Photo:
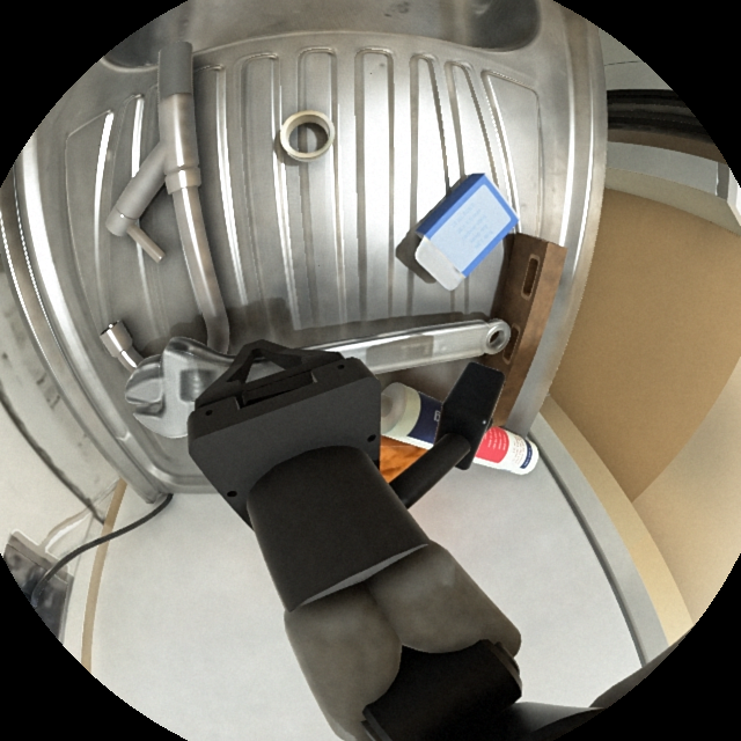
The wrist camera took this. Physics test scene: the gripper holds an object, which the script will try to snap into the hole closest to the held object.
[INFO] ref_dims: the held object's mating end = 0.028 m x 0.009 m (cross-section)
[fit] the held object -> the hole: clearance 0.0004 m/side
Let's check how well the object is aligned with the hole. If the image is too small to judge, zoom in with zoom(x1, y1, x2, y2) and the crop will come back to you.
zoom(400, 270, 550, 420)
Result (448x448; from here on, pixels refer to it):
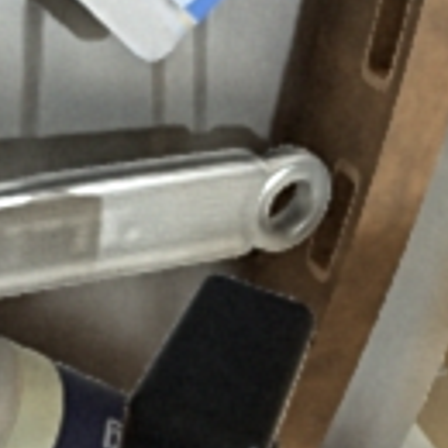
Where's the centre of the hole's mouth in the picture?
(331, 221)
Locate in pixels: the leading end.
(322, 192)
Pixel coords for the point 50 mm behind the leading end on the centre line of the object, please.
(170, 216)
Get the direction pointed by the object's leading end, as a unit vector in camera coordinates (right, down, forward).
[0.97, -0.17, 0.19]
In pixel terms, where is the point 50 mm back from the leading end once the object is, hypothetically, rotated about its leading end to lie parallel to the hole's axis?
(165, 193)
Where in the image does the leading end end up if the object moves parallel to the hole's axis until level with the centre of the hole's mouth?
(327, 192)
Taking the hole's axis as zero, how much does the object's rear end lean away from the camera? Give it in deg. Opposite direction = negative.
-2
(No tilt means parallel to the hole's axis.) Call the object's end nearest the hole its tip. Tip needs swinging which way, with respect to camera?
Toward the camera.
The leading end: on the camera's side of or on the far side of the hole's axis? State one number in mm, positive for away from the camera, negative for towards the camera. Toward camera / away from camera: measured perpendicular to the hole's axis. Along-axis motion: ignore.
2
